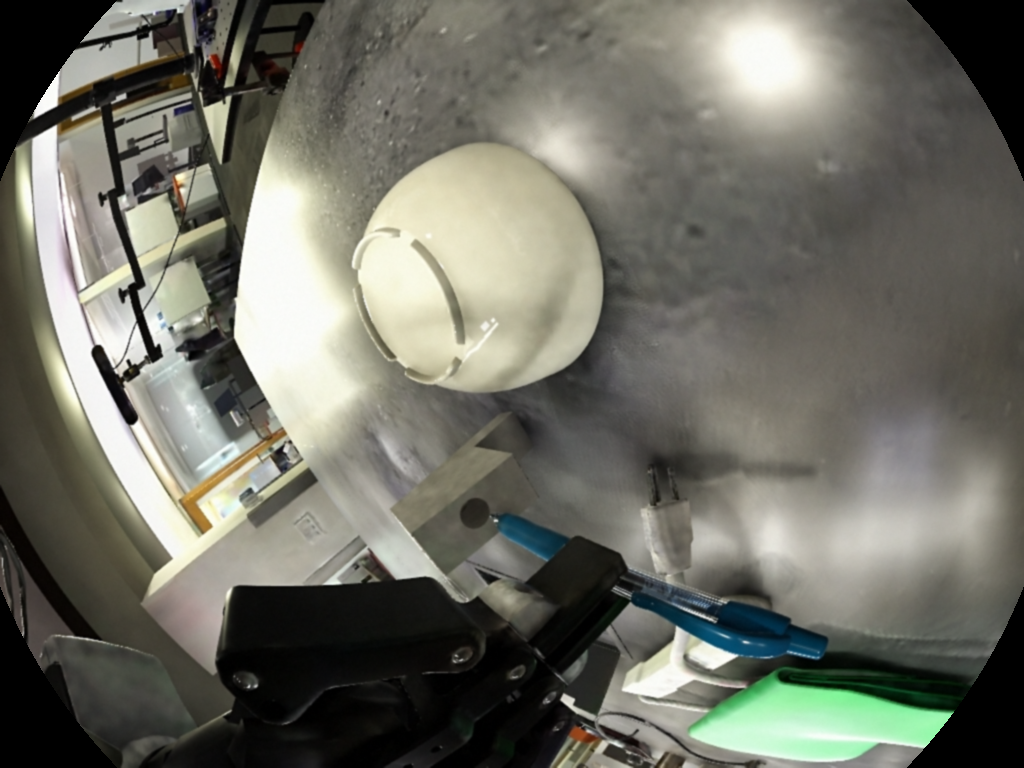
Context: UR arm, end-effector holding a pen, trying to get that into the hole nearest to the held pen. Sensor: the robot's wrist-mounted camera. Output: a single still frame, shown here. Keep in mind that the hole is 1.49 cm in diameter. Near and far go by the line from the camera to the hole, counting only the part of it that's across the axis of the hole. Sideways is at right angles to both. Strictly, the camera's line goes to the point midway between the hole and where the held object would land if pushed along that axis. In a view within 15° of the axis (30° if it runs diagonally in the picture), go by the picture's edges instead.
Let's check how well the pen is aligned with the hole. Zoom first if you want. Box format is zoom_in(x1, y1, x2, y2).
zoom_in(440, 460, 570, 590)
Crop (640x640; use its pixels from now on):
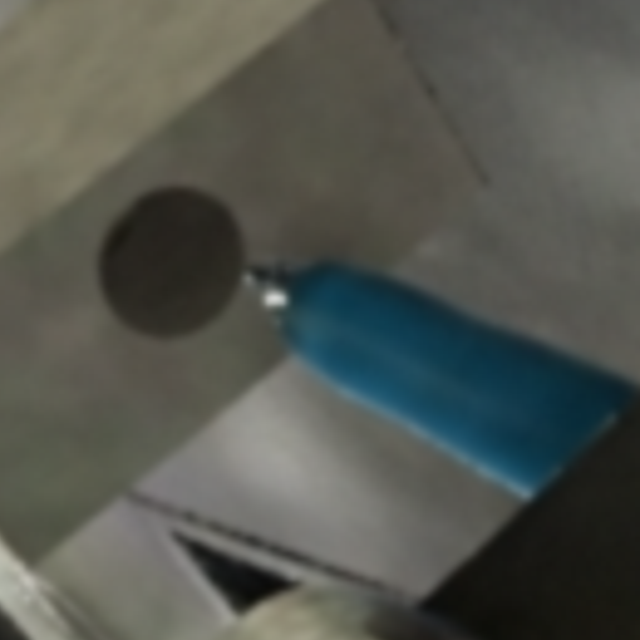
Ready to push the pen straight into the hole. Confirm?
Not yet. Swing the pen's tail end 5° to the near side, pivoting on its leading end. Shift the pen 2.9 mm toward the bottom of the picture and 5.5 mm to the near side. Then push it straight in.
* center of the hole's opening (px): x=172, y=263
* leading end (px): x=256, y=273
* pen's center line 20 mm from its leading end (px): x=375, y=337
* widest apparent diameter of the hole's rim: 156 px
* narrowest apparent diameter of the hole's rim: 140 px
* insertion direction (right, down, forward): [-0.48, 0.08, 0.87]
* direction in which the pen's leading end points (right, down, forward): [-0.55, 0.01, 0.84]
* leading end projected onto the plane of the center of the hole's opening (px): x=232, y=261
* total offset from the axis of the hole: 6.2 mm
